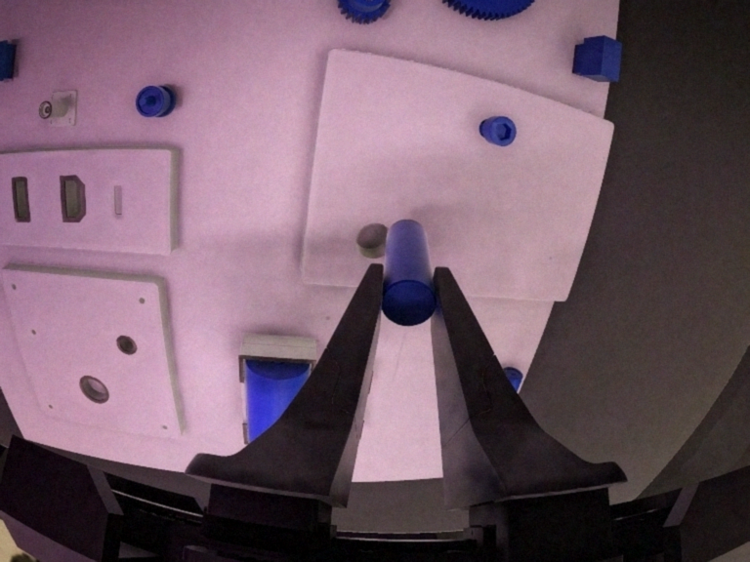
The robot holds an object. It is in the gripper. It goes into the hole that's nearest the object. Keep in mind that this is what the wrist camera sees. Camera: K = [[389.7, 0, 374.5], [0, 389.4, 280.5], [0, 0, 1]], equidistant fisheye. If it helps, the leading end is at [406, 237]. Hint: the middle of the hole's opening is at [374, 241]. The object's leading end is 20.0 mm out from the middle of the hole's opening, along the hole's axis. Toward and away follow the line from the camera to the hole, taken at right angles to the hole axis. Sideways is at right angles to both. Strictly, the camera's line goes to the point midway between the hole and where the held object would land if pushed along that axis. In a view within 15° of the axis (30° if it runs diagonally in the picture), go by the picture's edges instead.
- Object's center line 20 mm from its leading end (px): [407, 259]
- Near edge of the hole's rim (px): [365, 226]
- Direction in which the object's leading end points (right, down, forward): [0.07, -0.49, 0.87]
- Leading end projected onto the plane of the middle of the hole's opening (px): [396, 223]

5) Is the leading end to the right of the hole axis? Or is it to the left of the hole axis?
Right

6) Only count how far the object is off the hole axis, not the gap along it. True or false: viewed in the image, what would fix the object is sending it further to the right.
False

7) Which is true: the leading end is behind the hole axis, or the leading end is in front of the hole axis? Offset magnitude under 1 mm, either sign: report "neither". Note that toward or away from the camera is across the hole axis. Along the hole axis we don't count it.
In front

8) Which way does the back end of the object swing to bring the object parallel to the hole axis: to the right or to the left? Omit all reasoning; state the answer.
Right

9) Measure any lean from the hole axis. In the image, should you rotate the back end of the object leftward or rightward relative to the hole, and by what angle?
Rightward, 13°
